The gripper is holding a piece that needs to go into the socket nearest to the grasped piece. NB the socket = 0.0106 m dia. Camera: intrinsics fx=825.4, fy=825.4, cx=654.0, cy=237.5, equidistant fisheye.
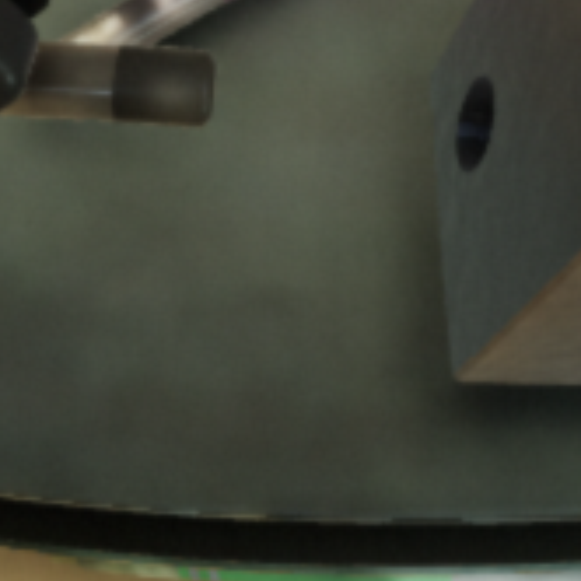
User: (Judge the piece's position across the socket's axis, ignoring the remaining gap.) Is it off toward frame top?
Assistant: No
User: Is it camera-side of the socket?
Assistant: No.
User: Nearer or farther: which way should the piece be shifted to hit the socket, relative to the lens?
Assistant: Nearer
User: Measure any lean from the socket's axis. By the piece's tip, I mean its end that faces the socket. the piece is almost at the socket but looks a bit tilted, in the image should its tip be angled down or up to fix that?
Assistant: its tip should be angled down.
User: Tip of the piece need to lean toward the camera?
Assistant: No
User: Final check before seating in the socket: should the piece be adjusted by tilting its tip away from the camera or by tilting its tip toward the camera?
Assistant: It should be adjusted by tilting its tip 5° away from the camera.
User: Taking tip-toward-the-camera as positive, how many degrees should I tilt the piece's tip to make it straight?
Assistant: -5 degrees
